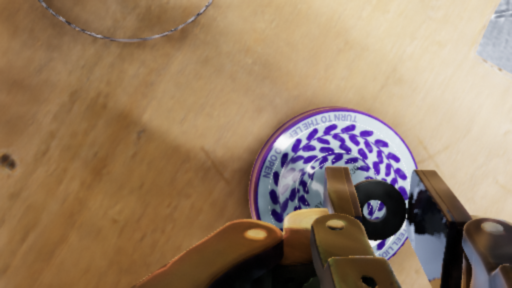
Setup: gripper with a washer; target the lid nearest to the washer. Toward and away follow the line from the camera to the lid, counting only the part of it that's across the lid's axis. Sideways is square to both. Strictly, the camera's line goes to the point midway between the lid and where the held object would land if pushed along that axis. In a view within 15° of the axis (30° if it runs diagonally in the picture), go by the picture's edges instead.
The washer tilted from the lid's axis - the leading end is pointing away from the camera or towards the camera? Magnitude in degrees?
away, 7 deg

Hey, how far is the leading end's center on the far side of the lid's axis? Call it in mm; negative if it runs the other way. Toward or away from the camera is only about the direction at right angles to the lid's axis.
0.6

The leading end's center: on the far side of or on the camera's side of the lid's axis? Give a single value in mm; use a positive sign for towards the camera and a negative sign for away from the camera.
-0.6

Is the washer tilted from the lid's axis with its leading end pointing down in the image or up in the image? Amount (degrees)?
up, 11 deg

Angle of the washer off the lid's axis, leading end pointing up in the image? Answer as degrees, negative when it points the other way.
11
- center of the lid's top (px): (338, 194)
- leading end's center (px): (373, 208)
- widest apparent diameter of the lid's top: 135 px
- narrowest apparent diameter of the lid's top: 128 px
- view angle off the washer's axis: 19 deg
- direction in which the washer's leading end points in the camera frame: [0.05, -0.17, 0.98]
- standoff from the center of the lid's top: 34.5 mm
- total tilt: 13 deg
